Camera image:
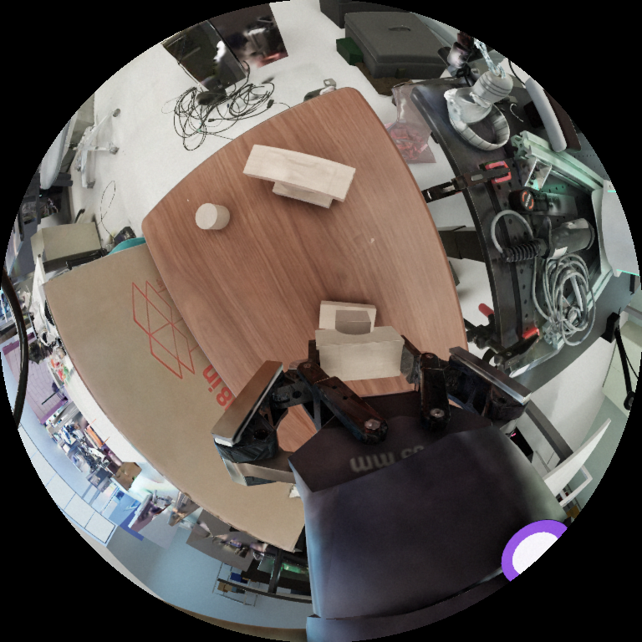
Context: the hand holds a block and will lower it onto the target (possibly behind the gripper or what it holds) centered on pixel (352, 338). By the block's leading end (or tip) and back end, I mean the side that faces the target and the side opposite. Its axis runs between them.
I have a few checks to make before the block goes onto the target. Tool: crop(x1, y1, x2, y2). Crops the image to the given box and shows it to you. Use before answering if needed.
crop(300, 270, 440, 410)
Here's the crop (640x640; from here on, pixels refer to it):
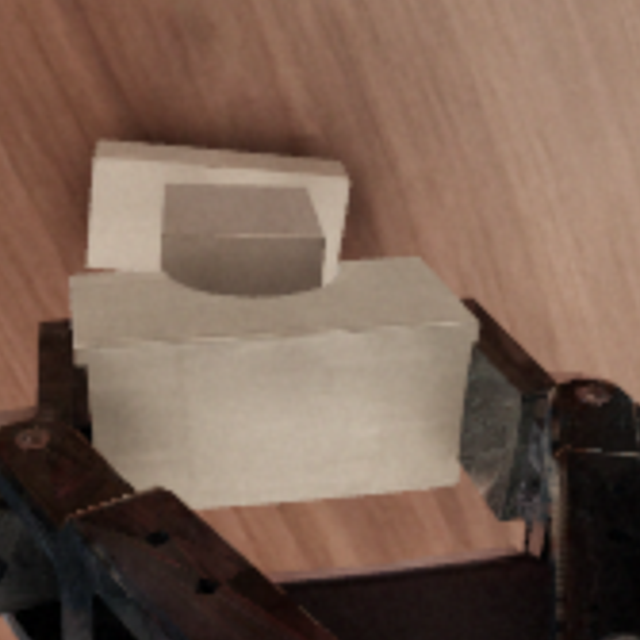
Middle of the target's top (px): (240, 313)
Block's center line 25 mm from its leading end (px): (277, 410)
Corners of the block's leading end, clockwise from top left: (69, 273), (419, 255), (406, 403), (77, 426)
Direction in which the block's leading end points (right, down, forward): [-0.04, -0.31, 0.95]
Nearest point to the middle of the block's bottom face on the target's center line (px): (241, 328)
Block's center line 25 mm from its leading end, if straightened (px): (257, 416)
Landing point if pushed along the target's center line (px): (246, 328)

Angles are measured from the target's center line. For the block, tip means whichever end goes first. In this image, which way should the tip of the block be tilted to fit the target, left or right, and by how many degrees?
Right, 7 degrees

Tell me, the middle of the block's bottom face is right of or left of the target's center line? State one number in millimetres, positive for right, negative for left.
0.9

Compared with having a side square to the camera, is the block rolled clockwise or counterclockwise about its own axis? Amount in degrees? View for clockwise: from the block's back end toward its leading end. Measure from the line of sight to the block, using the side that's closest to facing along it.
Clockwise, 22 deg

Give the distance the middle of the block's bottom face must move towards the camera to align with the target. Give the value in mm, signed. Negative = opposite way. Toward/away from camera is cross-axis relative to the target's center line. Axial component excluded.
3.0

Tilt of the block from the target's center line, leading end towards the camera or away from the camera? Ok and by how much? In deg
Away, 1 deg

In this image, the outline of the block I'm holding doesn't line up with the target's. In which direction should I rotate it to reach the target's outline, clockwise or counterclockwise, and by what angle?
Clockwise, 2°.

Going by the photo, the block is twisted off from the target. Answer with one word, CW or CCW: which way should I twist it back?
CW
